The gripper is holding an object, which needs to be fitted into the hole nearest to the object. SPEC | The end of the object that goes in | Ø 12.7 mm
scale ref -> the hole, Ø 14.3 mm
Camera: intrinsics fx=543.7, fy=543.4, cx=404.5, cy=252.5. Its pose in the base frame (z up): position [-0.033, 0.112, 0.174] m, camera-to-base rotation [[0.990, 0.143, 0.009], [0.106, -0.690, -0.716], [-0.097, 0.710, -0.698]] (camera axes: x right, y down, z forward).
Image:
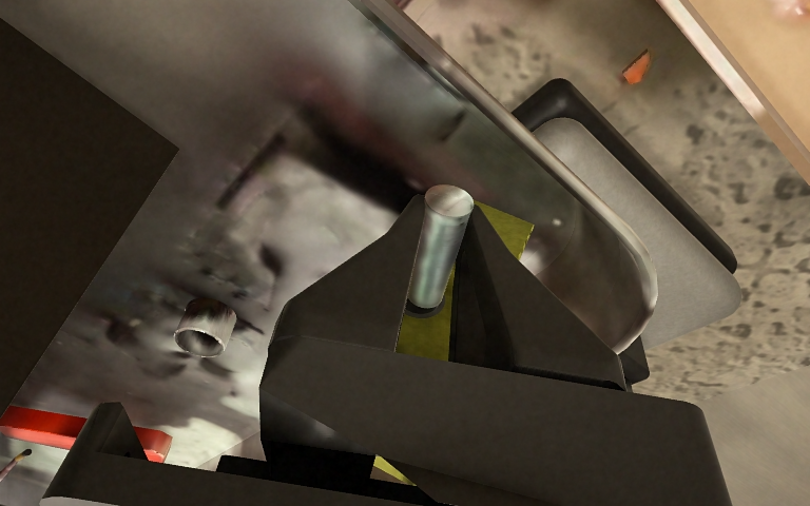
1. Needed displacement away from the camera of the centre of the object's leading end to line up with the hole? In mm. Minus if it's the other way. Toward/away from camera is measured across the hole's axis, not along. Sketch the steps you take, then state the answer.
Leading end at (424, 295), hole at (418, 296)
Gap along the axis ≈ 2.0 mm
Pushed straight in, it lands at (423, 298)
Its miss has a component of 1.2 px nearer to the camera
Scale that way ≈ 2.33 px/mm
Offset = 1.2 / 2.33 = 0.5 mm
=> 0.5
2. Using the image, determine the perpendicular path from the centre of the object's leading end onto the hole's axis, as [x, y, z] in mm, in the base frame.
[-1.6, 0.1, -0.7]
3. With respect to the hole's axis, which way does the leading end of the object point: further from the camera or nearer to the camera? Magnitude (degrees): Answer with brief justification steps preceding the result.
If it were straight, the object would be seen about 40° from end-on
It's seen about 42° from end-on
Its tail end leans 42 - 40 = 2° further from the camera, so its leading end points nearer to the camera
=> 2° nearer
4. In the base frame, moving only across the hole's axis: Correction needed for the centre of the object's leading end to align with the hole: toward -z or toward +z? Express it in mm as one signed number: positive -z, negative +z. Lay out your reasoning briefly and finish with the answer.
Move to the right ≈ -1.7 mm, along [0.99, -0.03, 0.11]
Move further from the camera ≈ 0.5 mm, along [0.11, 0.00, -0.99]
z: -1.7 × 0.11 + 0.5 × -0.99 = -0.7 mm
=> 0.7
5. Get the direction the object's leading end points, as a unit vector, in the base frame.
[-0.04, -1.00, 0.02]
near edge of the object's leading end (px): (420, 308)
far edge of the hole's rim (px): (422, 280)
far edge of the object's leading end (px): (427, 282)
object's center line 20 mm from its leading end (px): (435, 252)
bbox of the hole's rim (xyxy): [397, 279, 439, 313]
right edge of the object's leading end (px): (442, 299)
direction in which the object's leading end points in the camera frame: [-0.15, 0.70, 0.70]
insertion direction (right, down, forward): [-0.14, 0.68, 0.72]
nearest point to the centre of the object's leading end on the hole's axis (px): (419, 292)
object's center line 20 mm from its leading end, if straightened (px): (435, 253)
